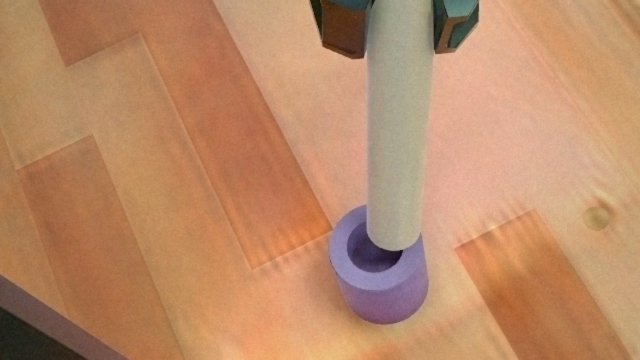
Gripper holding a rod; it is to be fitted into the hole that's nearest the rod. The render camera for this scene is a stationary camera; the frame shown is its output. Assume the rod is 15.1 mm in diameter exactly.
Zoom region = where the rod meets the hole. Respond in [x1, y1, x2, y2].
[280, 90, 520, 330]
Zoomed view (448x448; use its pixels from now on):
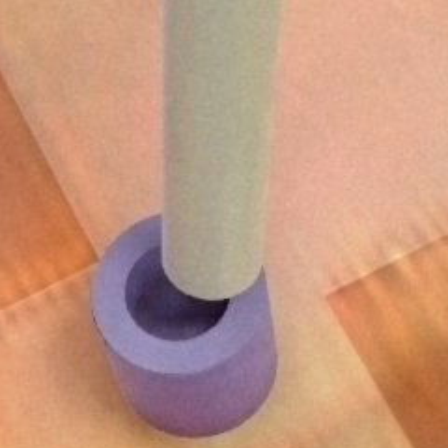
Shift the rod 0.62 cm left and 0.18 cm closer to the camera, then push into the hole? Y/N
No. Swing the rod's top 9 degrees left and 11 degrees closer to the camera, pivoting on its leading end. Then make that move, and slide it straight in.
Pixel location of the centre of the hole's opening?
[177, 290]
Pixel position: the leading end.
[212, 259]
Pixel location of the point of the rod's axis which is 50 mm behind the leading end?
[220, 33]
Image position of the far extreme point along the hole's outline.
[166, 243]
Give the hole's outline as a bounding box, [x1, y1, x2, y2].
[124, 241, 230, 341]
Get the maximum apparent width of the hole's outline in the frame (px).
107 px
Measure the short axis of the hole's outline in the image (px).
98 px
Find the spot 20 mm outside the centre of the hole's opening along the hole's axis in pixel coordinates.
[163, 238]
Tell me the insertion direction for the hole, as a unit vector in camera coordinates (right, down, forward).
[0.15, 0.43, 0.89]
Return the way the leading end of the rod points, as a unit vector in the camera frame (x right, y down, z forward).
[0.04, 0.63, 0.78]
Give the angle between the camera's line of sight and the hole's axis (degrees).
23 degrees
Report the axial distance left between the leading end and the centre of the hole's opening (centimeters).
0.43 cm
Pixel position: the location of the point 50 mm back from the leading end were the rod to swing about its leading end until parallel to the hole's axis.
[178, 106]
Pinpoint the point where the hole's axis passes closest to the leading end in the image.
[174, 280]
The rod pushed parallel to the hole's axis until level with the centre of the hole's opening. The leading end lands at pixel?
[214, 270]
